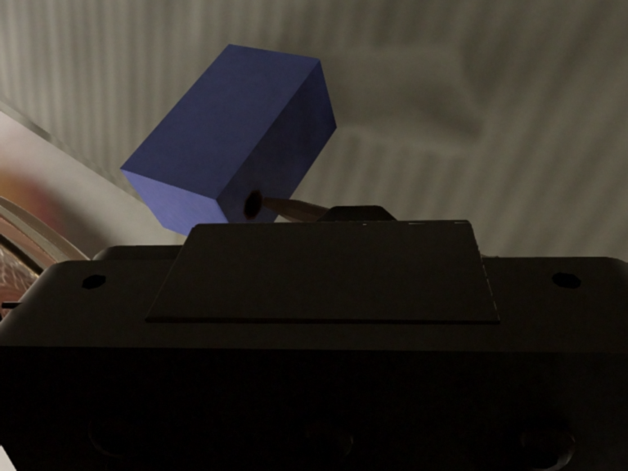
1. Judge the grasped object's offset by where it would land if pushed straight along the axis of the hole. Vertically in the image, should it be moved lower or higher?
Lower

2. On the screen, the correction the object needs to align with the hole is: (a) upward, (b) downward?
(b) downward

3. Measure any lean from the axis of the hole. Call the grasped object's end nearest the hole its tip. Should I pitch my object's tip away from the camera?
No.

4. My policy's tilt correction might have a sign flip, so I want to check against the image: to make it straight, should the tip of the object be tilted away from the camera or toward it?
The tip should be tilted toward the camera.

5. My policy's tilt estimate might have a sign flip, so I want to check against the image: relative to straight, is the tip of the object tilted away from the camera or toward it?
The tip is tilted away from the camera.

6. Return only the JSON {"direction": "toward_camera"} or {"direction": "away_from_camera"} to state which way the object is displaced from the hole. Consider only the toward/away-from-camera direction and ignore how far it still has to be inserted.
{"direction": "away_from_camera"}
